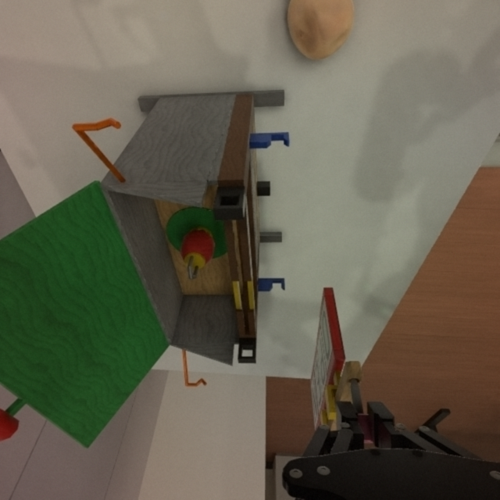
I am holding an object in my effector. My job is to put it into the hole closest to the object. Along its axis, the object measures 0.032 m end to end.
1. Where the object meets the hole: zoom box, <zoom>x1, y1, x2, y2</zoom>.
<zoom>310, 330, 410, 430</zoom>
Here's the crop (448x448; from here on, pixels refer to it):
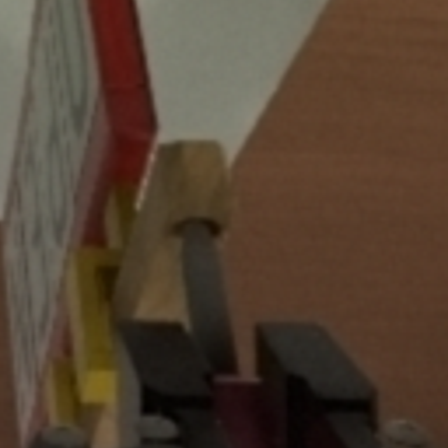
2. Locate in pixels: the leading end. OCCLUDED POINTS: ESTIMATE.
(195, 222)
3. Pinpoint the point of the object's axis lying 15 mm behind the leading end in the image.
(213, 348)
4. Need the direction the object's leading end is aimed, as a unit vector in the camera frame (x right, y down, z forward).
[0.02, -0.83, 0.56]
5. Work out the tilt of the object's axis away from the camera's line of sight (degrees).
78.1
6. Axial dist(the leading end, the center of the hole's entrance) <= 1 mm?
yes
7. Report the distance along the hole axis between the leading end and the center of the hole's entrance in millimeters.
0.8 mm
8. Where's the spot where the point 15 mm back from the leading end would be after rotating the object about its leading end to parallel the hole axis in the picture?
(217, 340)
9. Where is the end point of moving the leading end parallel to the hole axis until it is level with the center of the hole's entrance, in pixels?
(193, 217)
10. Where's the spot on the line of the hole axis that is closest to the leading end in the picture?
(196, 234)
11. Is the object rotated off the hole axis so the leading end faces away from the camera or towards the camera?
towards
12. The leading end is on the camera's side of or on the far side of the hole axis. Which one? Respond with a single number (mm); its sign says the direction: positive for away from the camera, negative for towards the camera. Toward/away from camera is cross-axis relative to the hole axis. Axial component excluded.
-3.6
